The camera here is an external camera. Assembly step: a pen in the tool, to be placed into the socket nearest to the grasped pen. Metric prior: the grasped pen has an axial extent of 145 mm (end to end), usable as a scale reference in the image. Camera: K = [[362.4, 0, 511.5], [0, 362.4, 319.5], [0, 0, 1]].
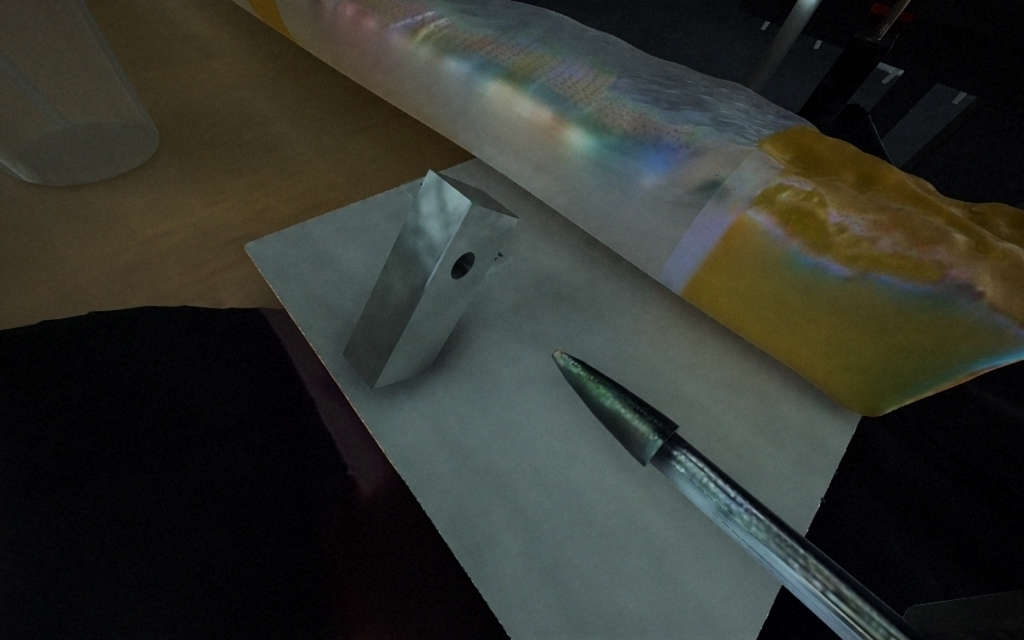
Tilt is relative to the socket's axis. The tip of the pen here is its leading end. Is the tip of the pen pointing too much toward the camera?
No
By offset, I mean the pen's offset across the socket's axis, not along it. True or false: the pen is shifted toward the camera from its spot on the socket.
False
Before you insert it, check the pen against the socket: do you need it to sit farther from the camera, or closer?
Closer
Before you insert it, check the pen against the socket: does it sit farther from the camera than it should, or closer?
Farther
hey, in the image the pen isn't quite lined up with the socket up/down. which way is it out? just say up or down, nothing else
down
